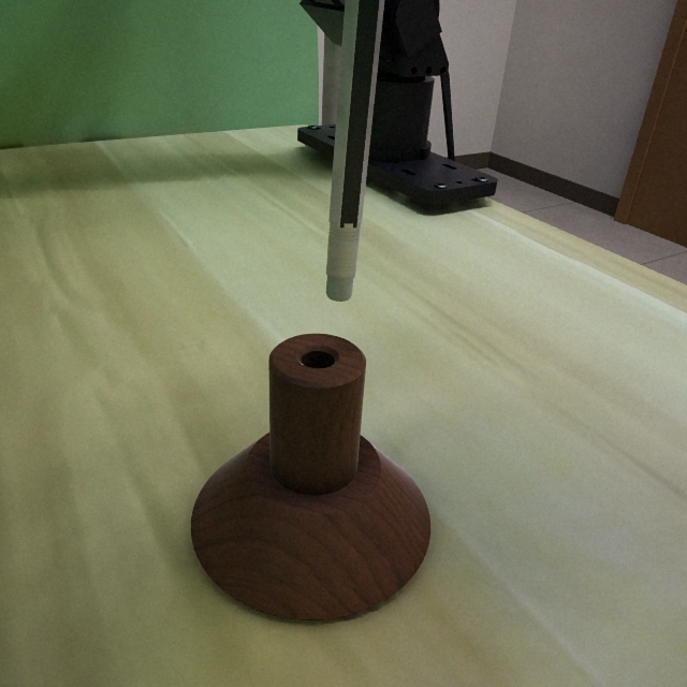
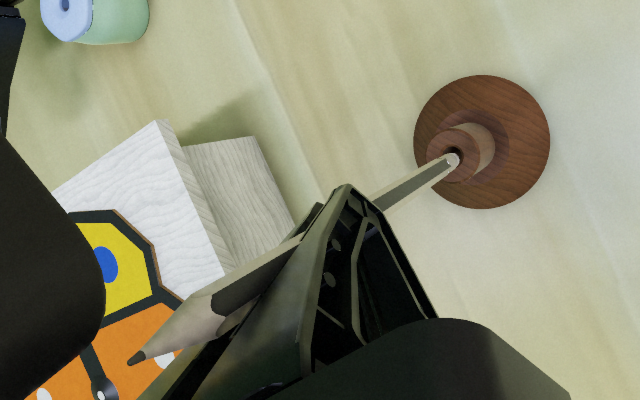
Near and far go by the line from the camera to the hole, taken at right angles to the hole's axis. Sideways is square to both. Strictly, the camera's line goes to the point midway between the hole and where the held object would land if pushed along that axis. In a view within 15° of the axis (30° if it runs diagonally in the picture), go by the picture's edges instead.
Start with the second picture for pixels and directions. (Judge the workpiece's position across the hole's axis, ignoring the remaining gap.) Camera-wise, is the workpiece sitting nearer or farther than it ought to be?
nearer
